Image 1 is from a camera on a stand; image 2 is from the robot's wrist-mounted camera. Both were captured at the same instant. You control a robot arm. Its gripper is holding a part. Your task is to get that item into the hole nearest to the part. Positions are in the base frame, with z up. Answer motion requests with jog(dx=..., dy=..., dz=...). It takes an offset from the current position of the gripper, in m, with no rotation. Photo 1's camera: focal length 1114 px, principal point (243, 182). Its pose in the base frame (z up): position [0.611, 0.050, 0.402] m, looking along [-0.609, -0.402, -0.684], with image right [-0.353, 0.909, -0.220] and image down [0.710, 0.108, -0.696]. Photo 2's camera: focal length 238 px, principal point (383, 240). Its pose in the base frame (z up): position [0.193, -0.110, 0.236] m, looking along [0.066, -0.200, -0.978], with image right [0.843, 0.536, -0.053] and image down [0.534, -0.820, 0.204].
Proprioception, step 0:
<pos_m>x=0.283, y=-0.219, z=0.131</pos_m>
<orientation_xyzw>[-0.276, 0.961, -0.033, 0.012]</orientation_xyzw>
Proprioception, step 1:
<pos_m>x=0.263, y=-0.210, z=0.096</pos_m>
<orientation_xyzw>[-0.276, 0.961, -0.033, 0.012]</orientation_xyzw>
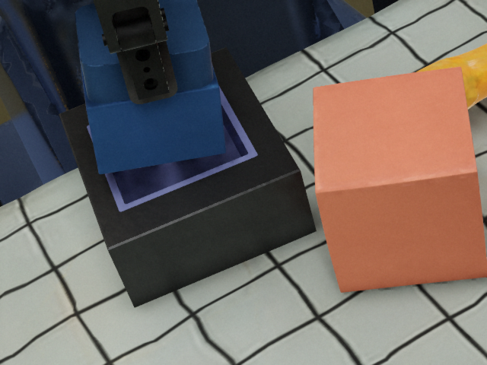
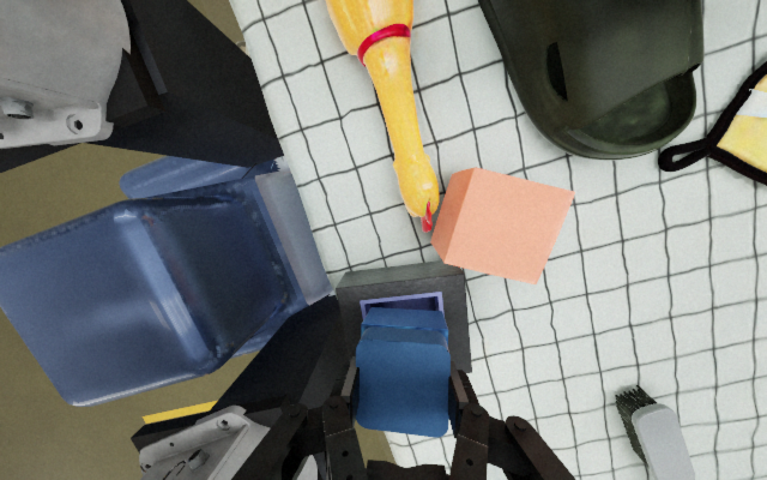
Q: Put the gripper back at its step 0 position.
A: jog(dx=0.020, dy=-0.009, dz=0.035)
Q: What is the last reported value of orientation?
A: [-0.276, 0.961, -0.033, 0.012]
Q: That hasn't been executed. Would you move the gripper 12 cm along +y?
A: jog(dx=0.000, dy=0.120, dz=0.000)
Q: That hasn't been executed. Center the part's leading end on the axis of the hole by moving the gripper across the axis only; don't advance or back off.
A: jog(dx=-0.002, dy=0.004, dz=0.000)
